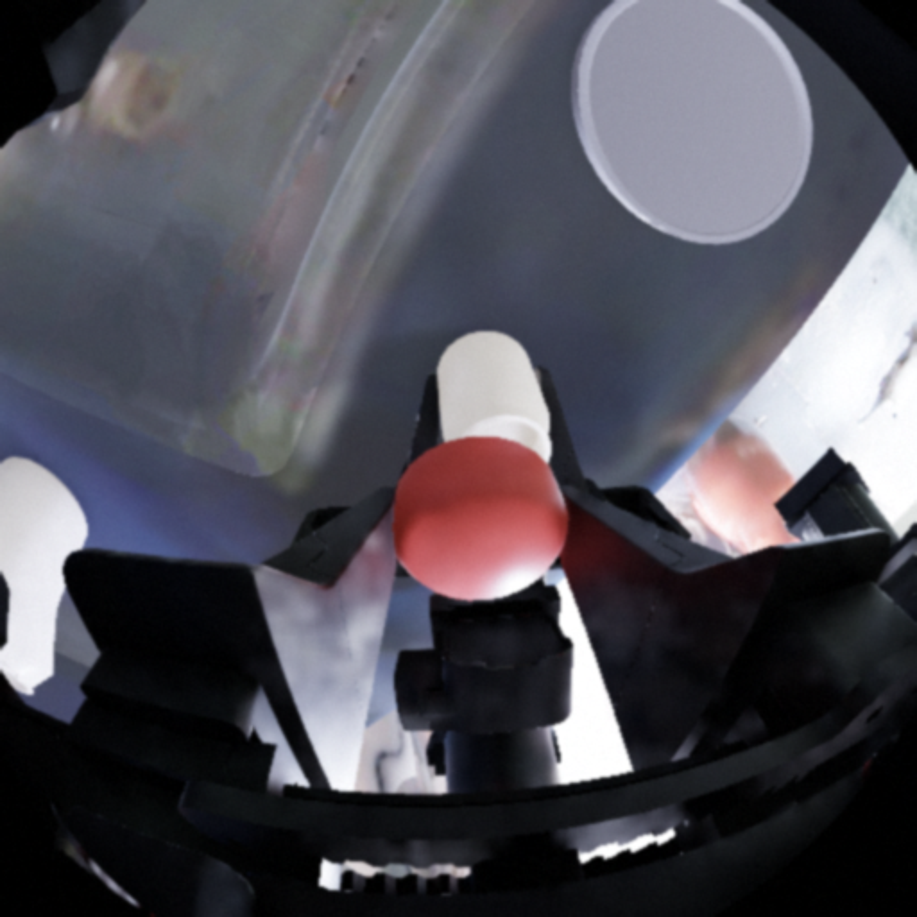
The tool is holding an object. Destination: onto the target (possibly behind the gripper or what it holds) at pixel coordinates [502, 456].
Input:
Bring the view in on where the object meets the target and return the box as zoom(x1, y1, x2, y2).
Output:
zoom(300, 190, 690, 580)
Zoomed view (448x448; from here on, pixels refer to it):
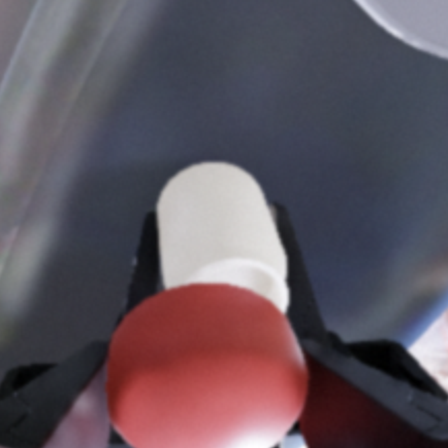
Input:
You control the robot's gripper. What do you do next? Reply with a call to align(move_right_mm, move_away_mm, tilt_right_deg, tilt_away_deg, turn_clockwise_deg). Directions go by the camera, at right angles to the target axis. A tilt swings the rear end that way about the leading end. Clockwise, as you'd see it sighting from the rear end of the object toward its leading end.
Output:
align(9.9, 16.9, -1, 6, 0)
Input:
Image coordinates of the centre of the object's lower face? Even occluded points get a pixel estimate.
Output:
(202, 362)
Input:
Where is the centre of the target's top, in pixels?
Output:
(232, 305)
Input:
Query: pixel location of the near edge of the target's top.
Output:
(225, 259)
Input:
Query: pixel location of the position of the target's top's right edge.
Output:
(289, 295)
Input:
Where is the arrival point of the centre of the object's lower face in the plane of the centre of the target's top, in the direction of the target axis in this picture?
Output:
(190, 266)
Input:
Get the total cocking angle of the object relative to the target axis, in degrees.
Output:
6°
